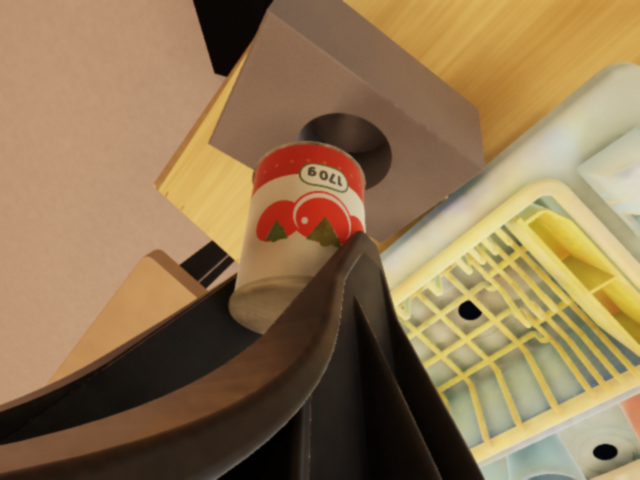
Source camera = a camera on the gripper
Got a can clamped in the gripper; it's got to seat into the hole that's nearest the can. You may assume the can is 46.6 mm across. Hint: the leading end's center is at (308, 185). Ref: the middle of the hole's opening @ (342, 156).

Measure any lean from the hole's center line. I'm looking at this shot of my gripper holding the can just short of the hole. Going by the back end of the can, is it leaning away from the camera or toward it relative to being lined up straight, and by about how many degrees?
Away from the camera, 2°

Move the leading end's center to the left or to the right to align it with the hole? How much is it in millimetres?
Right, 10.9 mm

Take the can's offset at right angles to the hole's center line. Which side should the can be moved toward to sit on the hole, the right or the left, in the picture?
right

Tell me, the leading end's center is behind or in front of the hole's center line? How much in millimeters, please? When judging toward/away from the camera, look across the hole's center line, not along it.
In front, 8.7 mm

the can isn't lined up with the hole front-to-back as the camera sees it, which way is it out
forward, toward the camera
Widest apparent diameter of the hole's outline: 98 px
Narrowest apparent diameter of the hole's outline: 78 px
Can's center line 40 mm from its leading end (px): (303, 269)
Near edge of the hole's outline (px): (355, 115)
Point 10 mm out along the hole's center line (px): (339, 170)
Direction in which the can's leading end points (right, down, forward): [0.03, -0.82, 0.57]
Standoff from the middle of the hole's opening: 34.3 mm
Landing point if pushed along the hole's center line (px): (324, 136)
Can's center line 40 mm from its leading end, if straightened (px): (284, 263)
